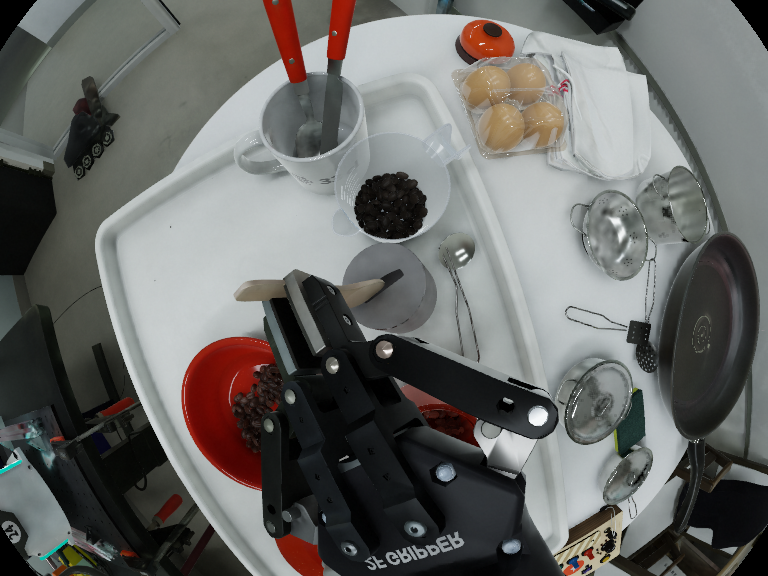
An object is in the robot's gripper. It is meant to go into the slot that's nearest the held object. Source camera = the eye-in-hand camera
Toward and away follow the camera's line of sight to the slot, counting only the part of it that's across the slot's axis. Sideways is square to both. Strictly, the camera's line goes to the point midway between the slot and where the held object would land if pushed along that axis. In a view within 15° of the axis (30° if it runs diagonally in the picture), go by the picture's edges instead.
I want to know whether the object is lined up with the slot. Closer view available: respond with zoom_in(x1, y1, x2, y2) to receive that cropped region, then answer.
zoom_in(330, 260, 430, 360)
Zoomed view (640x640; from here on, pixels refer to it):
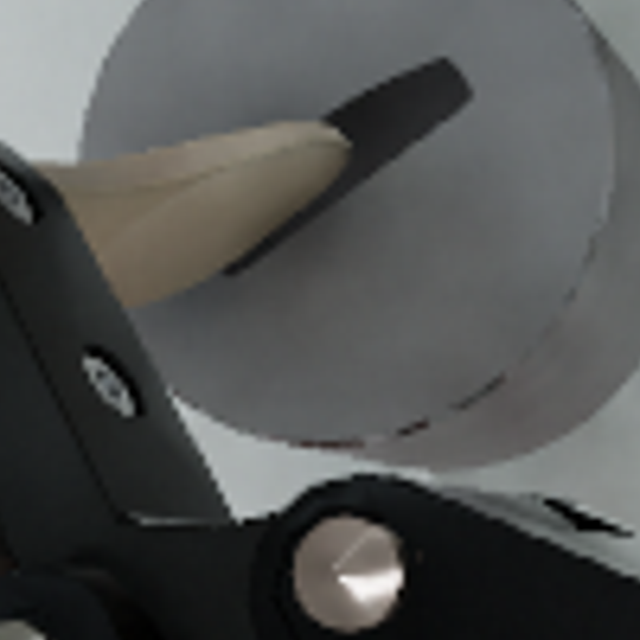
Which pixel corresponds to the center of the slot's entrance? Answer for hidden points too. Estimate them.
x=330, y=158
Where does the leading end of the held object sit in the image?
x=278, y=215
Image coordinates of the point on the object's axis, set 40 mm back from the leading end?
x=120, y=211
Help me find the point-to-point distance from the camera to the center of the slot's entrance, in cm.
22.3 cm
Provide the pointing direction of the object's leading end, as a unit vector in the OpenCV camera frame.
[0.34, 0.03, 0.94]
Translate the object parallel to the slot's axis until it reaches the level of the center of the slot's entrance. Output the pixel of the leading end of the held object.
x=281, y=216
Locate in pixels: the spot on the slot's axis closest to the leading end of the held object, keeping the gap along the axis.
x=328, y=157
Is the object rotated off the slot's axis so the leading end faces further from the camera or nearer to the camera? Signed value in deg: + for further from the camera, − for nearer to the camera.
4.6
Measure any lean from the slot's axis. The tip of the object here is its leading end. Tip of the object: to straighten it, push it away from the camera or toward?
Toward
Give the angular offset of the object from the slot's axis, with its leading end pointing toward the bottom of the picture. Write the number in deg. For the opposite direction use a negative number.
-8.8
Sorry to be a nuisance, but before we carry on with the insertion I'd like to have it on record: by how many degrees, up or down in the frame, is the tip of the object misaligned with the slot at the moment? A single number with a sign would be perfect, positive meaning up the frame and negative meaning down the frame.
+8.8°
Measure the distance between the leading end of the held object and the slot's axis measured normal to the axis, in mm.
8.6 mm
